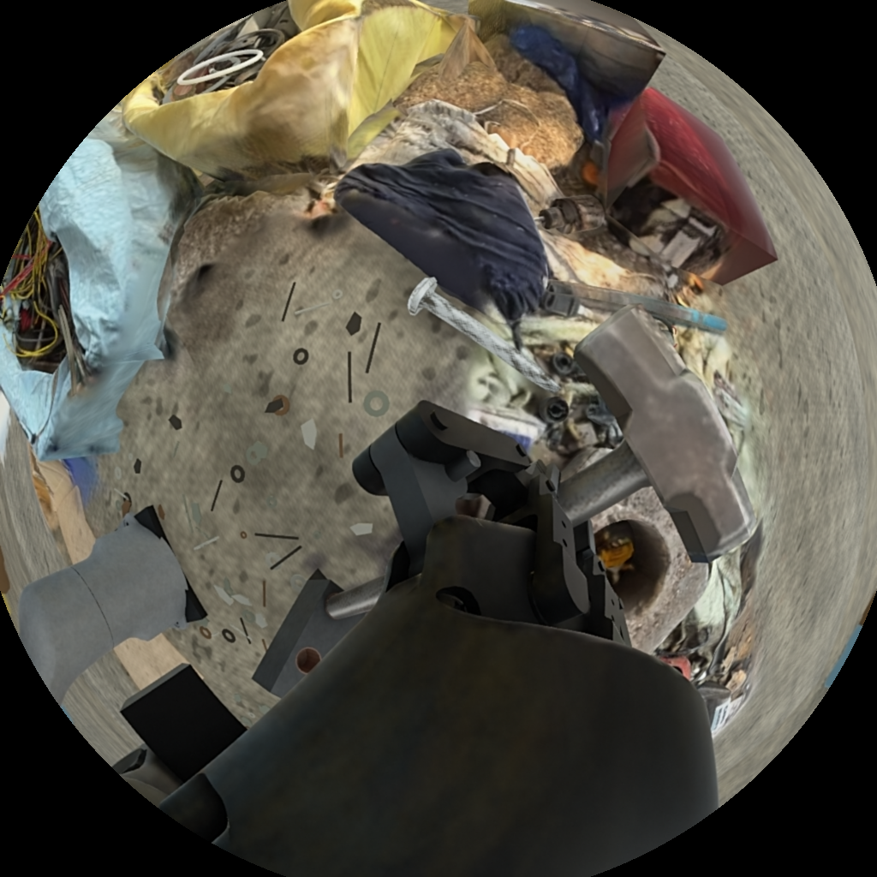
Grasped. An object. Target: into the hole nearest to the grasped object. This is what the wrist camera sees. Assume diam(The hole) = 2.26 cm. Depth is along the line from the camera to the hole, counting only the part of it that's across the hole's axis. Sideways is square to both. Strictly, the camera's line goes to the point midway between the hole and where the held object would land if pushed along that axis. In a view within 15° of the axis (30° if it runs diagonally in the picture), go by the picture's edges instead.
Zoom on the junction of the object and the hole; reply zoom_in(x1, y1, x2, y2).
zoom_in(300, 560, 410, 670)
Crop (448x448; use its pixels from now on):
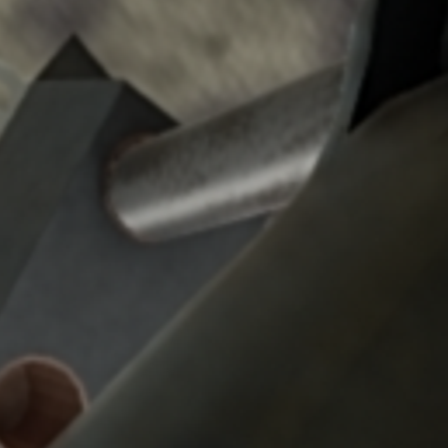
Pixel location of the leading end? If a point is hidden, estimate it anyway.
[149, 193]
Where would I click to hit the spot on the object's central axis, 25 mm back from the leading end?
[206, 173]
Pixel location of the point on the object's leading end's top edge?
[146, 147]
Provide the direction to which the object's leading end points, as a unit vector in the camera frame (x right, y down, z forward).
[-0.69, 0.54, 0.48]
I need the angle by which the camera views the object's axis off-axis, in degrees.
30
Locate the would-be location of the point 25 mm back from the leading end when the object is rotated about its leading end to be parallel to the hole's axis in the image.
[216, 198]
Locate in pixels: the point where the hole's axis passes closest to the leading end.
[163, 188]
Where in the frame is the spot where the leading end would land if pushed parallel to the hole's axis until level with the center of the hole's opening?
[137, 192]
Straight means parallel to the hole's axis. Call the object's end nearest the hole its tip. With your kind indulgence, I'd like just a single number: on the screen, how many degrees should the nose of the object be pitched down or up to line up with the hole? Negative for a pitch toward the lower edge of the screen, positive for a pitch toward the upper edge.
+11°
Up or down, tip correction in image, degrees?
Up 11°
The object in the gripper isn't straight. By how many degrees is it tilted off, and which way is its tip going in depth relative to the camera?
5°, tip away from the camera
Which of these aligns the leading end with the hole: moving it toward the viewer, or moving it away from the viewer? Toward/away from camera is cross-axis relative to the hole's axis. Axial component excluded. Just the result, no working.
Away
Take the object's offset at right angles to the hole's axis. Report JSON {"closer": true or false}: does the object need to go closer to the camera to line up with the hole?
{"closer": false}
